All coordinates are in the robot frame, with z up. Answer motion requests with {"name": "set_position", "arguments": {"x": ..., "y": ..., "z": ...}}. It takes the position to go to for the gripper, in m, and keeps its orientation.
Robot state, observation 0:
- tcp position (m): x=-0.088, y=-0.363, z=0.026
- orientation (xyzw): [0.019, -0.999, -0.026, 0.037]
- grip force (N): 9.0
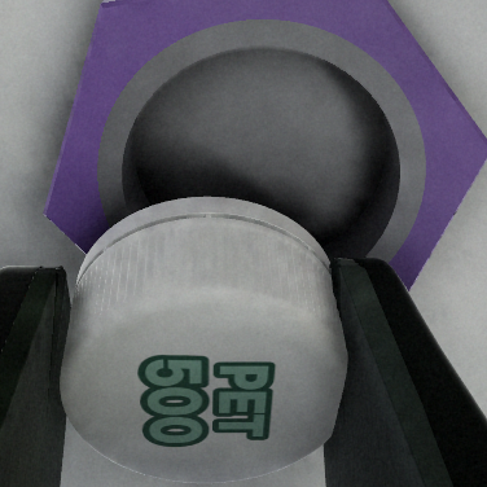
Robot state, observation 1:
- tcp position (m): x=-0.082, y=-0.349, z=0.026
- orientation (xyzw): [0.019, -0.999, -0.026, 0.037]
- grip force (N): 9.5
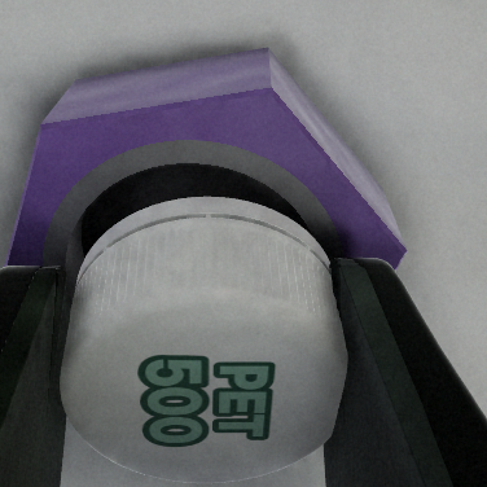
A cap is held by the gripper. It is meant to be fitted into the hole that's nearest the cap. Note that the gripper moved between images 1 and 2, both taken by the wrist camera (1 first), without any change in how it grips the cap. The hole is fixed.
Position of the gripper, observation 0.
x=-0.088, y=-0.363, z=0.026
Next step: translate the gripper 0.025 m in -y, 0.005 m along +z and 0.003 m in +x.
{"name": "set_position", "arguments": {"x": -0.079, "y": -0.374, "z": 0.031}}
